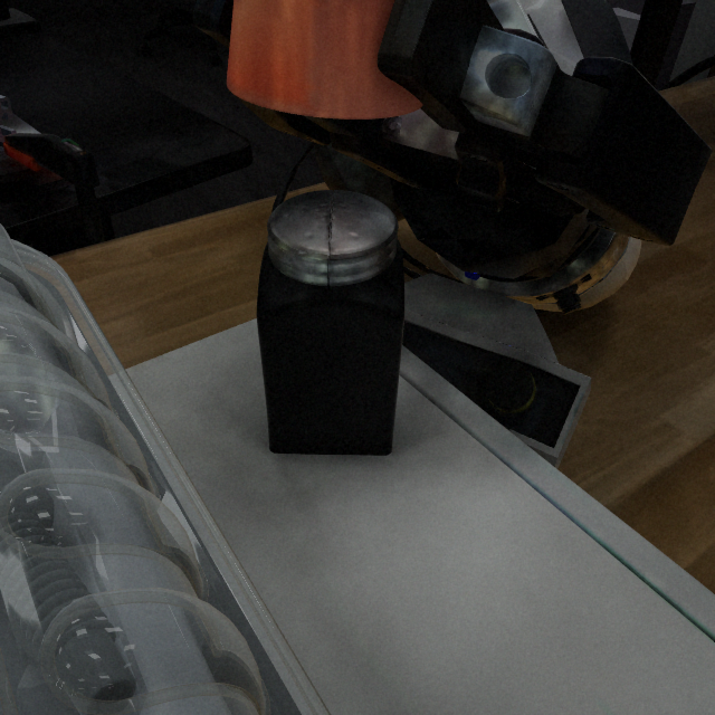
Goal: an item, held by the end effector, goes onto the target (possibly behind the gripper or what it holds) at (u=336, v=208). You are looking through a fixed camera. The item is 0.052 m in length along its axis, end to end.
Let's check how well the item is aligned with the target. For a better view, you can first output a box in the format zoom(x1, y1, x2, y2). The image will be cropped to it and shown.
zoom(130, 0, 450, 320)
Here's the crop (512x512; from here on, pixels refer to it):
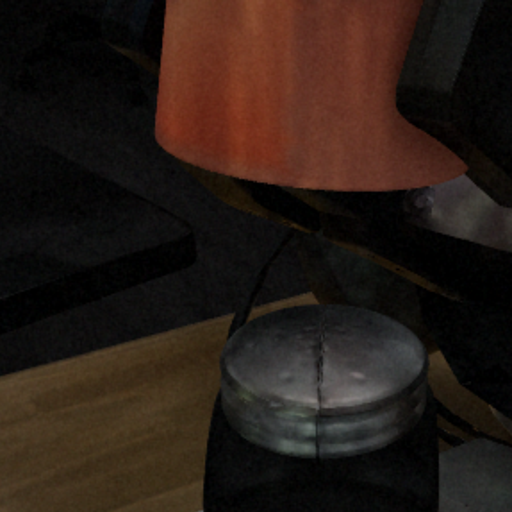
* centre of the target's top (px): (329, 333)
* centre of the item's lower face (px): (315, 148)
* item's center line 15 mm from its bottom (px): (325, 17)
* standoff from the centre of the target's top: 27.6 mm
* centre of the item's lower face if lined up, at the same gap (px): (333, 140)
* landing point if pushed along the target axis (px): (313, 343)
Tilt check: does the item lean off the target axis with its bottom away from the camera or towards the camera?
towards
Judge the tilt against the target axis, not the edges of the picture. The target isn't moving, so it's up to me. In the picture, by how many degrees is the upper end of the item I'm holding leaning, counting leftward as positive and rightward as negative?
-4°
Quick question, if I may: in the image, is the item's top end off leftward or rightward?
It is off 4° rightward.
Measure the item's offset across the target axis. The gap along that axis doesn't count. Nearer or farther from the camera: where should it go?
farther
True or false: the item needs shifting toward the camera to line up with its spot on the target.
False
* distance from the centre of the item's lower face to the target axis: 3.9 mm
